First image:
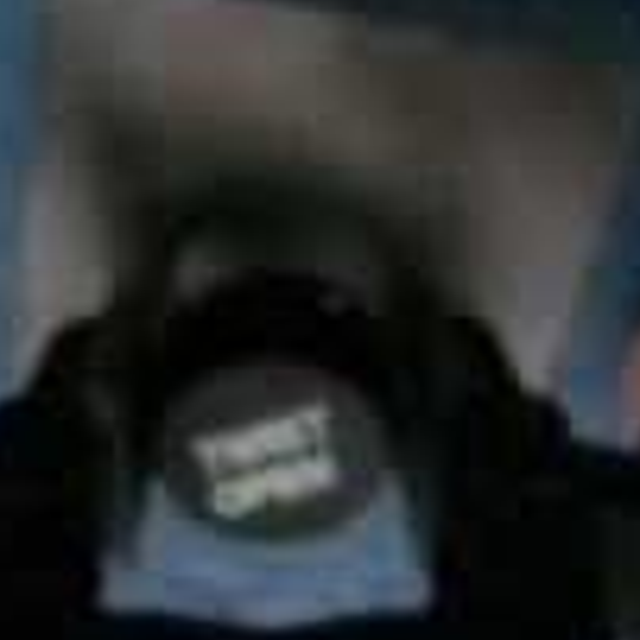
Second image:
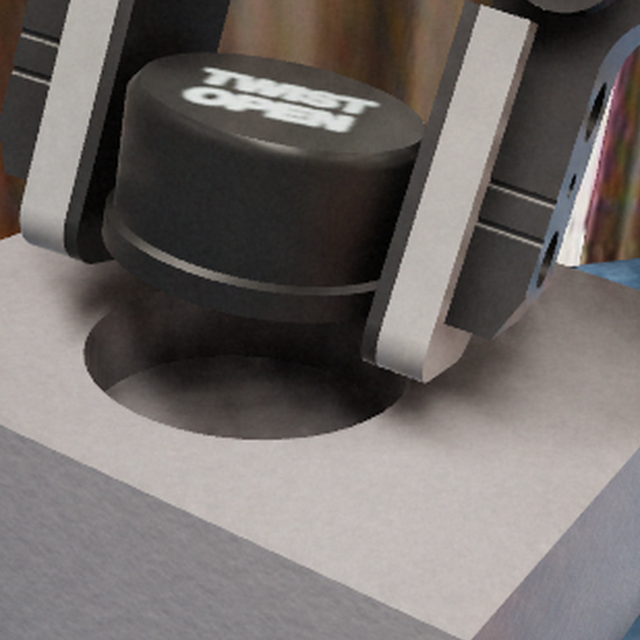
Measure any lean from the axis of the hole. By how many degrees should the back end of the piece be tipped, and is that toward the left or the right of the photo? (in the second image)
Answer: 5.1°, toward the left.
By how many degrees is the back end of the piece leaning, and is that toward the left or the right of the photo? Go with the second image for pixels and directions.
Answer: 5.1°, toward the right.
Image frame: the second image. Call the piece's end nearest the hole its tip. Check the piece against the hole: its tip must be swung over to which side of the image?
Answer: Right
